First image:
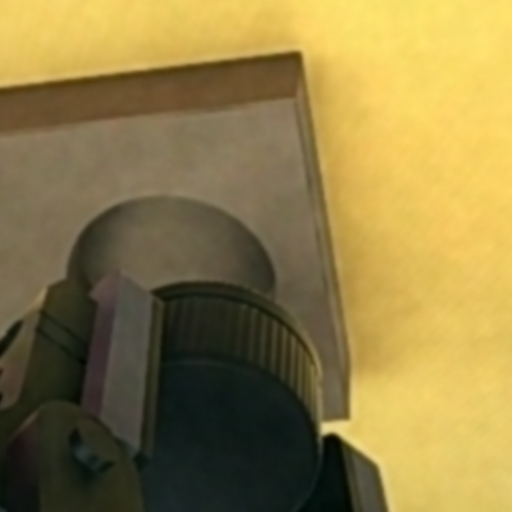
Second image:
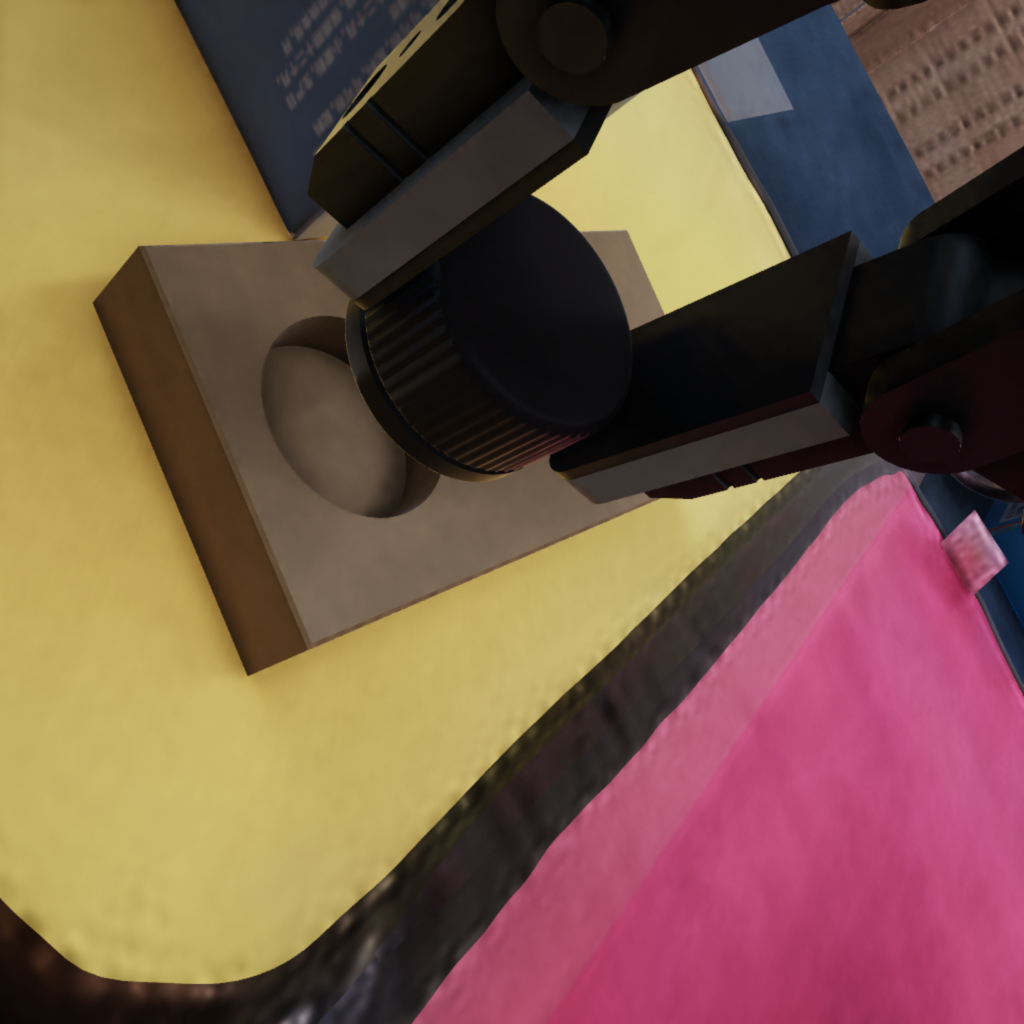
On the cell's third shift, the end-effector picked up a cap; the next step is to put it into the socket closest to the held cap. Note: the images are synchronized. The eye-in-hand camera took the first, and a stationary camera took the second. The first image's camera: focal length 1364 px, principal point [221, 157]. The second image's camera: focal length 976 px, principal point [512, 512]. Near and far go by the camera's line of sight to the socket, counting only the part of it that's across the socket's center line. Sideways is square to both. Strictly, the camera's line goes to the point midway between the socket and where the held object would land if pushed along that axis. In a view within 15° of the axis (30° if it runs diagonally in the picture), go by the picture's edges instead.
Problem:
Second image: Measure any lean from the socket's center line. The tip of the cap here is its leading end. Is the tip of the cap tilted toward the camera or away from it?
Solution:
away
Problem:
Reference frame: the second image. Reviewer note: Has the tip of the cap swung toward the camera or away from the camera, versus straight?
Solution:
The tip has swung 3° away from the camera.
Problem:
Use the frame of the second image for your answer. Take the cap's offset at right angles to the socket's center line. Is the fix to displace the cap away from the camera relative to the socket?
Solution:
Yes
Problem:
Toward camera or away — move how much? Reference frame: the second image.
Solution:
10 mm away from the camera.
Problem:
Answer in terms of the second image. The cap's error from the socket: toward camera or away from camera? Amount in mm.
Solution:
Toward camera, 10 mm.
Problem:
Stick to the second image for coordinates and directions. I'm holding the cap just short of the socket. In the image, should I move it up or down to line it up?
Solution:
up
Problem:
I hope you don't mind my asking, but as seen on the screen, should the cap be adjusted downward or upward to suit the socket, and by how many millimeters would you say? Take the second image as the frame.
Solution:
Upward, 1 mm
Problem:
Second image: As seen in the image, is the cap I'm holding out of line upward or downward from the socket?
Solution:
downward
